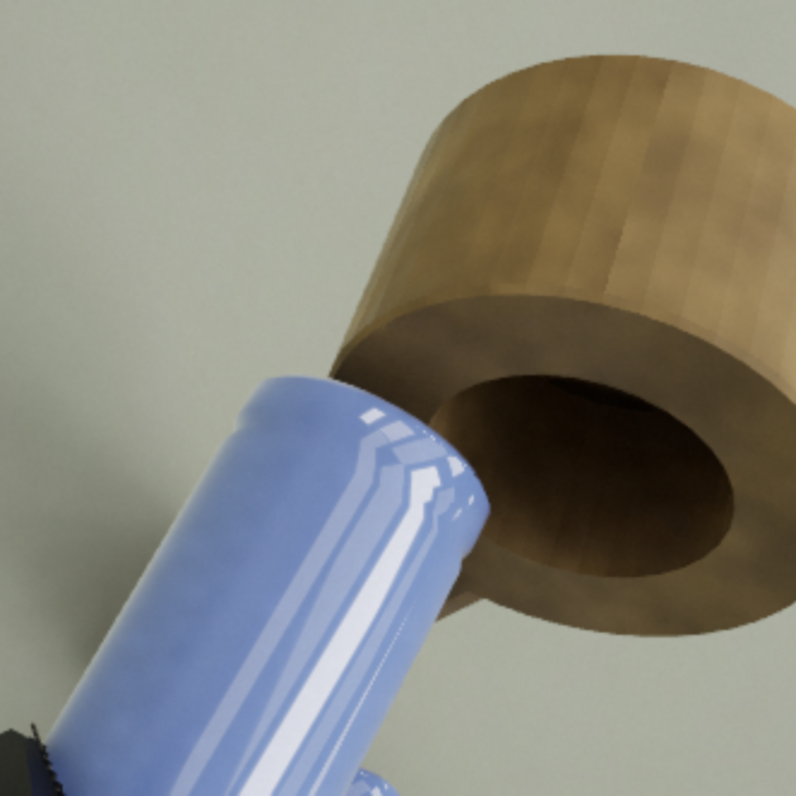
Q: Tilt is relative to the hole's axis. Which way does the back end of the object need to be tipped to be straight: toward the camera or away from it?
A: The back end needs to be tipped toward the camera.
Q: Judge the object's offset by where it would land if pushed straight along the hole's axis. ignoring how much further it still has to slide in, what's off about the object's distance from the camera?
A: it's too close
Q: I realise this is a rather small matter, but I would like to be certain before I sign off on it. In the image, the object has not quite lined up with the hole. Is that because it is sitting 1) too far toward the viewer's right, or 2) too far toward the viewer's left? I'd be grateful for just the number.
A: 2
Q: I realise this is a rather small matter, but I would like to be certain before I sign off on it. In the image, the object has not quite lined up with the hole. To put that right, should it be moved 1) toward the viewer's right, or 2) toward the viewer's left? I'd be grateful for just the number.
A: 1
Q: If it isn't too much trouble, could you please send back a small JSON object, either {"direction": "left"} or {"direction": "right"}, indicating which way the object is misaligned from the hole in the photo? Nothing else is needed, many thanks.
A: {"direction": "left"}
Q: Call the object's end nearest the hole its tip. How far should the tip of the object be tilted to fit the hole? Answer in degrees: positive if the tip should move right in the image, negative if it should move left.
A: -8.5°
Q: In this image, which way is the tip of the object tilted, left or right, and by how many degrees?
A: Right, 8.5 degrees
